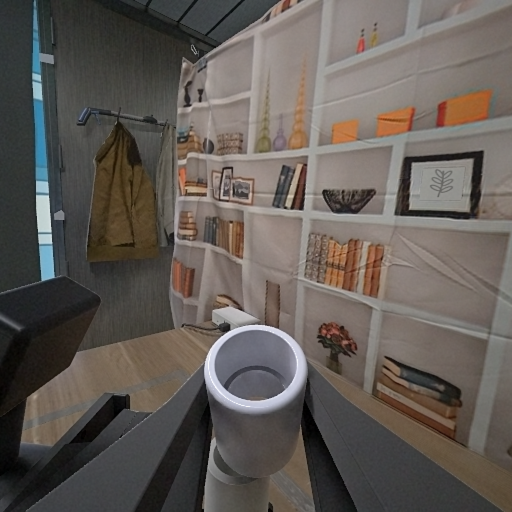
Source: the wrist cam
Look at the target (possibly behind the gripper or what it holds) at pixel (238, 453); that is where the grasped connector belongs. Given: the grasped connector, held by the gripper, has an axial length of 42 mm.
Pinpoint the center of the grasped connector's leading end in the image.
x=256, y=428
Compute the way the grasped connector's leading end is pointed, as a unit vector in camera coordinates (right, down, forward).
[0.01, 0.85, 0.53]
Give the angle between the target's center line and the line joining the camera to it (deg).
46°
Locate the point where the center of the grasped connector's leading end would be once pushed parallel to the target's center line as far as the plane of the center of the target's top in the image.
x=256, y=447
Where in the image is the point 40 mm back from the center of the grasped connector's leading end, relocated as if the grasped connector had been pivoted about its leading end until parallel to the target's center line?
x=261, y=334
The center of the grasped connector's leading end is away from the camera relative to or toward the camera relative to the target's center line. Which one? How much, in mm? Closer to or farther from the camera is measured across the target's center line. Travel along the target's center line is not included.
Away, 3.0 mm
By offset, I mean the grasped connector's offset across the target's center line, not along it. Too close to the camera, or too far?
Too far.
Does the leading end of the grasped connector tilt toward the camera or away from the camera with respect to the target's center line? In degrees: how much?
Away, 23°
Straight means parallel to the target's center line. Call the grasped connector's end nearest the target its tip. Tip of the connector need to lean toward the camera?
Yes
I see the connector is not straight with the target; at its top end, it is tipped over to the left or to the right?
It is tipped to the left.
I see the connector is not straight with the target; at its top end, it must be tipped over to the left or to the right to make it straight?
It must be tipped to the right.
